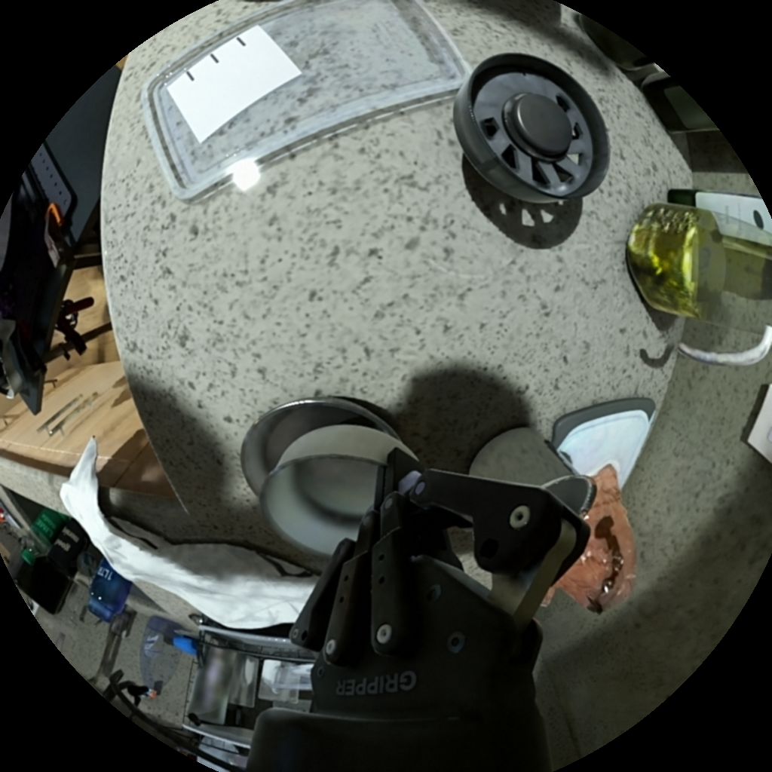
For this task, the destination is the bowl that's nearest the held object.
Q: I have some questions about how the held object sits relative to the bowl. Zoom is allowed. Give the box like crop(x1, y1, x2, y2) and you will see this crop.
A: crop(180, 250, 570, 640)
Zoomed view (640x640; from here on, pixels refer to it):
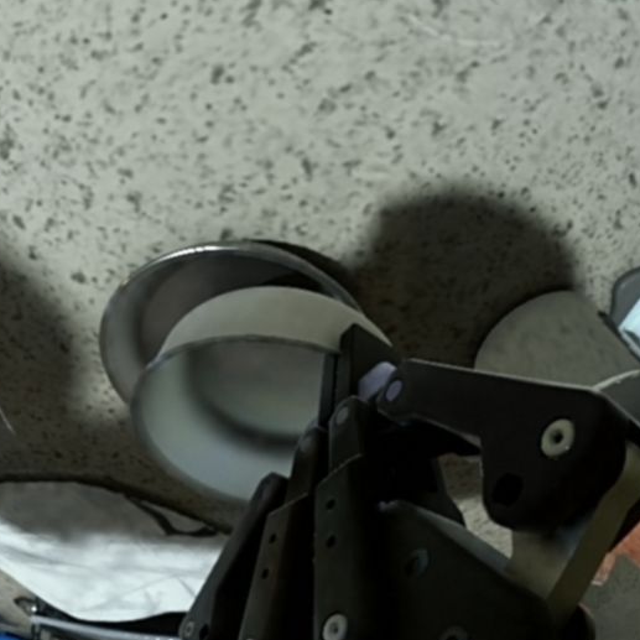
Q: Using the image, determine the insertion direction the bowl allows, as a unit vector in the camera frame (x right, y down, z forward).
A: [-0.10, -0.43, 0.90]
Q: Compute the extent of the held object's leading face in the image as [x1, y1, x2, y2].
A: [182, 286, 388, 434]
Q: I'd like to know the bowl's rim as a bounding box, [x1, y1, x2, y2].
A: [104, 253, 368, 451]
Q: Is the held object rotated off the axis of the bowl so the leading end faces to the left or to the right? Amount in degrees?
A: 7° right
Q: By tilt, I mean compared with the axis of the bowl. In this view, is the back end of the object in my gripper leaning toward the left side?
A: Yes
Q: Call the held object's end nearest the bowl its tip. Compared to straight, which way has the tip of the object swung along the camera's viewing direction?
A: Toward the camera
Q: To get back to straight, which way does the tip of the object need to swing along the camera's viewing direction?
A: Away from the camera
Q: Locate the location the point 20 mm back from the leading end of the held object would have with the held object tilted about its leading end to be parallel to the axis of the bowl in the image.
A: (284, 404)
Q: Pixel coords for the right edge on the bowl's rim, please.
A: (366, 376)
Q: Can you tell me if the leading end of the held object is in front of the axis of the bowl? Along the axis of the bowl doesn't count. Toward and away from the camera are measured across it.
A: yes
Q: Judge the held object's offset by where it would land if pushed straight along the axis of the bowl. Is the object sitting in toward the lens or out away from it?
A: in
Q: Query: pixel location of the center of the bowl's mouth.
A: (234, 371)
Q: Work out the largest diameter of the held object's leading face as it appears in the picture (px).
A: 207
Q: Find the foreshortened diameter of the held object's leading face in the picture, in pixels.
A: 146
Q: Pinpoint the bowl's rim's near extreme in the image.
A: (236, 253)
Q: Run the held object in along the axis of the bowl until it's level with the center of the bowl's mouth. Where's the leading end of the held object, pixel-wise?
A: (283, 353)
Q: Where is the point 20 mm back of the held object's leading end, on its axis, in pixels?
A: (278, 404)
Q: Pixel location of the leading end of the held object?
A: (283, 371)
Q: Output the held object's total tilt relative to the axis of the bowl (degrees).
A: 7
